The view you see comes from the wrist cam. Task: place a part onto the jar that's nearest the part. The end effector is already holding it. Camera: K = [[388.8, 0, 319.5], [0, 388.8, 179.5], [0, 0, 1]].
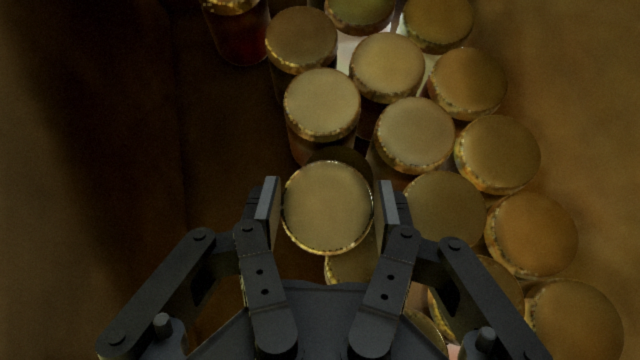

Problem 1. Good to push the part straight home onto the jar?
Not yet. Swing the part's upper end 9° away from the viewer, pivoting on its bottom. Shift the part 0.41 cm to the right and 2.23 cm away from the viewer. Then guide it straight on.

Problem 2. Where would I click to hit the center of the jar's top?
(337, 178)

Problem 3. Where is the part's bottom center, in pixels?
(327, 207)

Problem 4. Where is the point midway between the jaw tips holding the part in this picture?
(327, 197)

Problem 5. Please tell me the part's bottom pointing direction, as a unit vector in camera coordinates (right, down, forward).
[0.01, 0.16, 0.99]

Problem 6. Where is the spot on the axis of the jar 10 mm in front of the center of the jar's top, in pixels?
(338, 173)

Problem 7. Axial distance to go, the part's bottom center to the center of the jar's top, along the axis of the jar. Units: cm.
1.43 cm

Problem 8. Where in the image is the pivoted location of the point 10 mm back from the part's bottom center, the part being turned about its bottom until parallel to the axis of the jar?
(327, 203)
